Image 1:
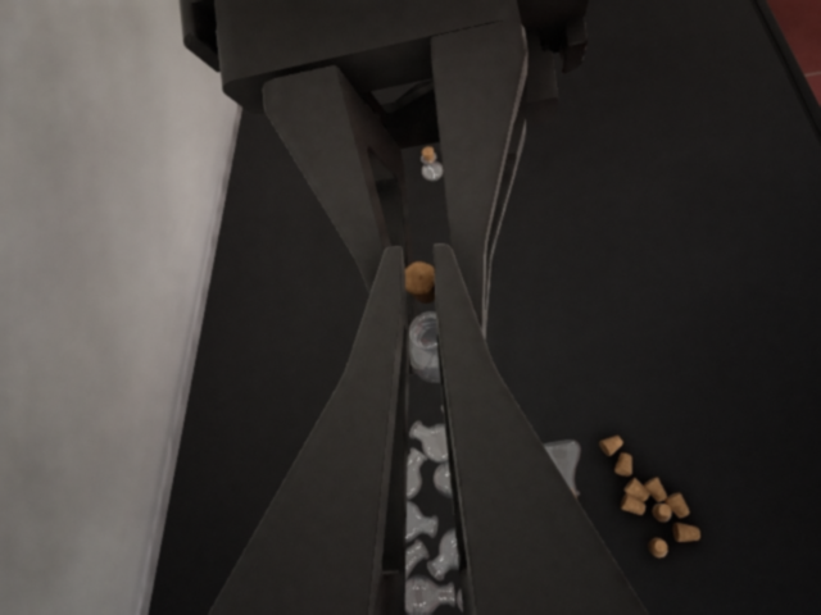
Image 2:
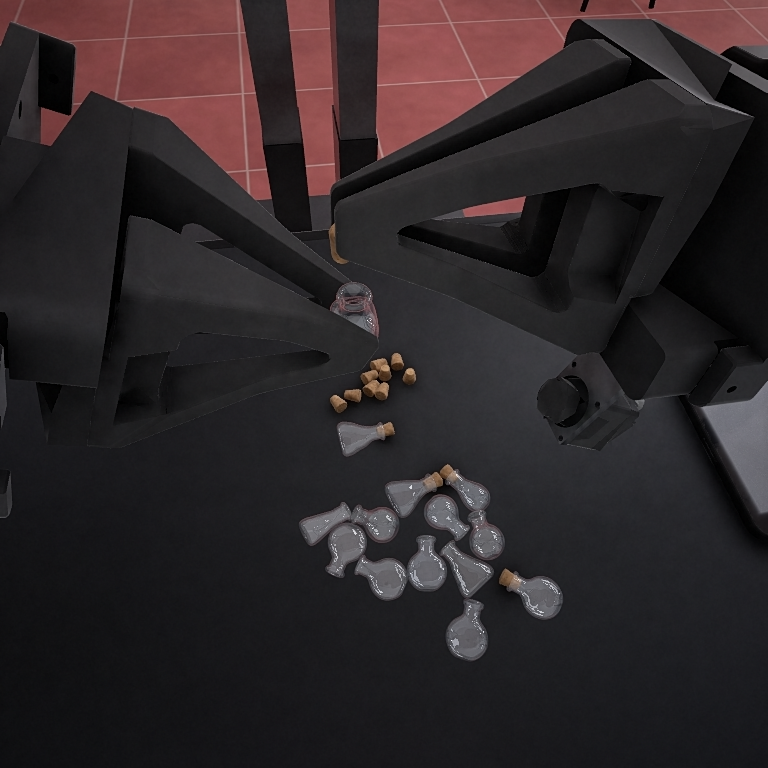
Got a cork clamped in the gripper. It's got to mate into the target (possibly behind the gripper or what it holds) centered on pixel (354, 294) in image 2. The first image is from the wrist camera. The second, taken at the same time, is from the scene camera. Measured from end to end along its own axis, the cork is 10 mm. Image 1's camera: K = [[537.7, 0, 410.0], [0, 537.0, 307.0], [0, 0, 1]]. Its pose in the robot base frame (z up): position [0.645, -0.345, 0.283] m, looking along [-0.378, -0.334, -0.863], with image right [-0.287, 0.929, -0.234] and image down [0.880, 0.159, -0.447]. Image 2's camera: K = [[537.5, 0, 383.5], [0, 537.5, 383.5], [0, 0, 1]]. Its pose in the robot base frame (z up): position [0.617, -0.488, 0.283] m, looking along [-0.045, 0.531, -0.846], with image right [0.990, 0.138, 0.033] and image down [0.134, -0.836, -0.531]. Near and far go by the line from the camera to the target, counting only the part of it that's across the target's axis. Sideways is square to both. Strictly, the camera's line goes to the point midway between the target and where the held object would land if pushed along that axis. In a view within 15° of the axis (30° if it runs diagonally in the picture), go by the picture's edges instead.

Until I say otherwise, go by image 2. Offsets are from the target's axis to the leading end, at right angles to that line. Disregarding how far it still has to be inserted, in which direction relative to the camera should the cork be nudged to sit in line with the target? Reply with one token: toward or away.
toward
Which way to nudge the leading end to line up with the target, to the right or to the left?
right
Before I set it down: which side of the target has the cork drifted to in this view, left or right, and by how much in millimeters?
Left, 3.3 millimeters
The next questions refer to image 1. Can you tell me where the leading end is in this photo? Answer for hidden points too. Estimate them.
(427, 293)
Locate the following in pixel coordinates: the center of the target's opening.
(428, 329)
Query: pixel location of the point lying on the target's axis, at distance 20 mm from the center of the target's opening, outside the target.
(409, 291)
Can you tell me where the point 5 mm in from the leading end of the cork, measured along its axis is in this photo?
(423, 285)
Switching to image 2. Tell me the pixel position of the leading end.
(341, 258)
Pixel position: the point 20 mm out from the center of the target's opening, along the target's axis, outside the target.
(353, 242)
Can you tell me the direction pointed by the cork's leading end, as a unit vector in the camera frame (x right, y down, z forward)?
[-0.16, 0.54, 0.82]
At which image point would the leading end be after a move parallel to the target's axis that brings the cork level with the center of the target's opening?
(342, 289)
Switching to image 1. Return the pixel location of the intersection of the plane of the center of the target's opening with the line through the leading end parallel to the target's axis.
(437, 317)
